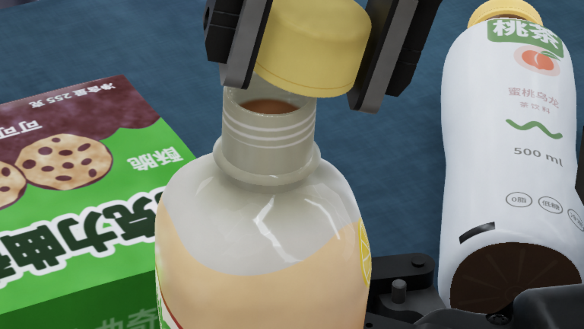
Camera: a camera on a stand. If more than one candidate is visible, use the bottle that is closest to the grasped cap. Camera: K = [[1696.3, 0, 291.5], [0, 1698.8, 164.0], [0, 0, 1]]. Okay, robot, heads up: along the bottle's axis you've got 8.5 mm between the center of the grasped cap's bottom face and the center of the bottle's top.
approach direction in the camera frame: [-0.05, 0.82, 0.57]
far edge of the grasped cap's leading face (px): x=300, y=40
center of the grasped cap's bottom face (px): x=299, y=67
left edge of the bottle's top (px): x=223, y=88

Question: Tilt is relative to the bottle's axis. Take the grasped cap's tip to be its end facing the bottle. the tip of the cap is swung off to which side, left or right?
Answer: left

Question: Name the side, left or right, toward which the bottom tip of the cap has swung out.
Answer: left
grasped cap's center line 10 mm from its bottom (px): x=309, y=35

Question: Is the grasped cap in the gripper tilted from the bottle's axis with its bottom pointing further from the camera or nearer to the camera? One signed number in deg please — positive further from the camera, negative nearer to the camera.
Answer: -3

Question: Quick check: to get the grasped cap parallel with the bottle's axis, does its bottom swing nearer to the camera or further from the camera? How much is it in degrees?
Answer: 3° further
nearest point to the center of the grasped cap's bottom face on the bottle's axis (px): x=271, y=64
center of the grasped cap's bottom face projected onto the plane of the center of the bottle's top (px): x=298, y=93
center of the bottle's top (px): x=270, y=90
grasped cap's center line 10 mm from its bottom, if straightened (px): x=301, y=35
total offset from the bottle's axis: 0.008 m
